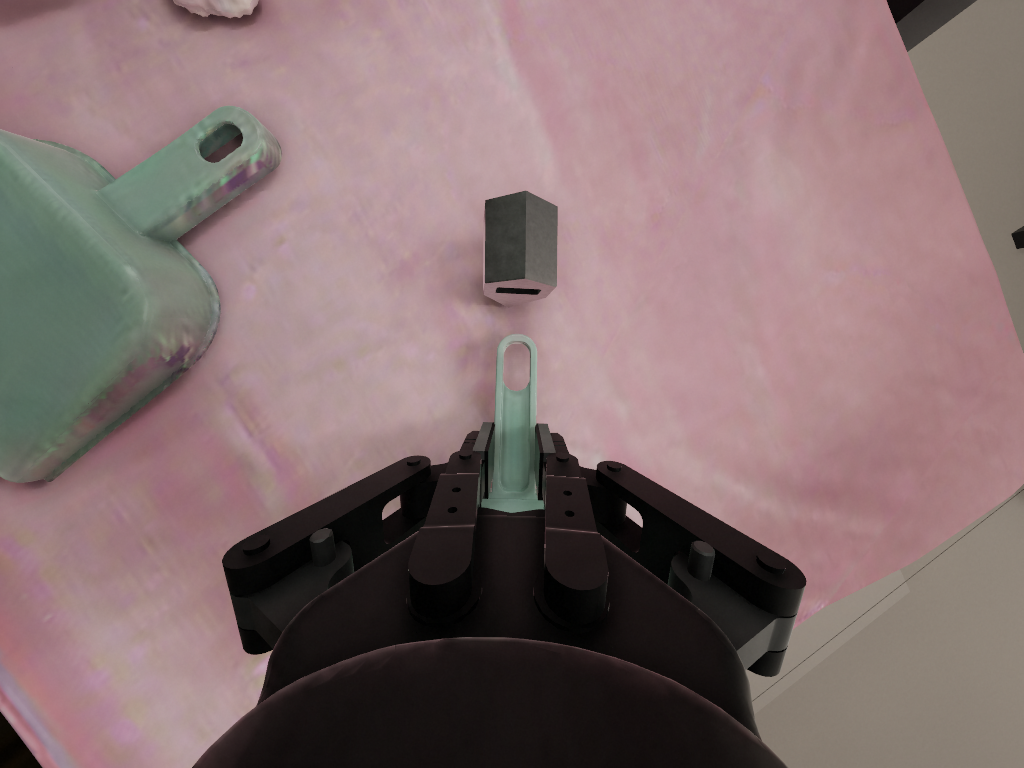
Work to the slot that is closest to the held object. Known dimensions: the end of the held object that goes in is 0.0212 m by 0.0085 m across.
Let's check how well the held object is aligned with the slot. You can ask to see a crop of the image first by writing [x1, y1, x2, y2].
[400, 260, 650, 510]
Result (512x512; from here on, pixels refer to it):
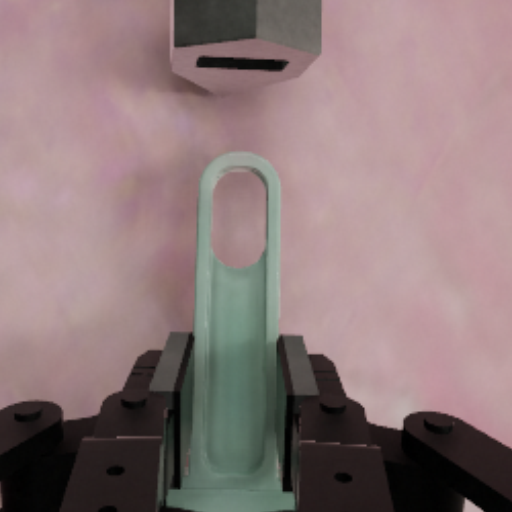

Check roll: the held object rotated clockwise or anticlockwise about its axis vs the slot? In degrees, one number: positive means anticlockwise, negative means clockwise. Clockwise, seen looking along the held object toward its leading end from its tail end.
9

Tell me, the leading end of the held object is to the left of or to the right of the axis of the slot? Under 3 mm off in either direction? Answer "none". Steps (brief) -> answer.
Leading end at (240, 153), slot at (241, 63)
Gap along the axis ≈ 21.8 mm
Pushed straight in, it lands at (241, 67)
Its miss has a component of 0.7 px to the left
Scale that way ≈ 3.97 px/mm
Offset = 0.7 / 3.97 = 0.2 mm
Answer: none

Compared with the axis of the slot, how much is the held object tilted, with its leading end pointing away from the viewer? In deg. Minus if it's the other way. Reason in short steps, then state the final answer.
If it were straight, the held object would be seen about 82° from end-on
It's seen about 80° from end-on
Its tail end leans 82 - 80 = 2° toward the viewer, so its leading end points away from the viewer
Answer: 2
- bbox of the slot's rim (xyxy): [194, 55, 290, 71]
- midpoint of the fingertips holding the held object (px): (235, 379)
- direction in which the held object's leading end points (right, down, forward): [0.02, -1.00, 0.02]
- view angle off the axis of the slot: 74 degrees
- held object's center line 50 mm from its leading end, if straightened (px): (238, 348)
